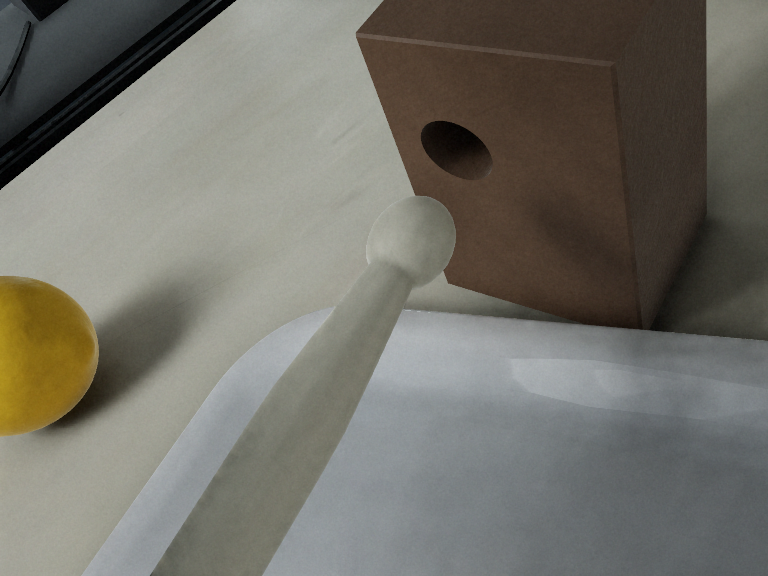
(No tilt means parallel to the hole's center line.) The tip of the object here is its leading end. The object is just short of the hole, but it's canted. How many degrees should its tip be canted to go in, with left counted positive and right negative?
-3°

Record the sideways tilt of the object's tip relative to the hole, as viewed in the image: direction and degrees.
Left, 3°

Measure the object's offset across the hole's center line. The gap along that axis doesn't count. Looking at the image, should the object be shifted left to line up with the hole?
Yes

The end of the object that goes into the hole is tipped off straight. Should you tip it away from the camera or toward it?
away

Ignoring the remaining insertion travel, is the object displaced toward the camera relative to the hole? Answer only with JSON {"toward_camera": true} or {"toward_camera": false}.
{"toward_camera": true}

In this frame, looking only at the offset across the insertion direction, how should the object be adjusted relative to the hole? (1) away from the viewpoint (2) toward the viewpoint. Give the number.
1
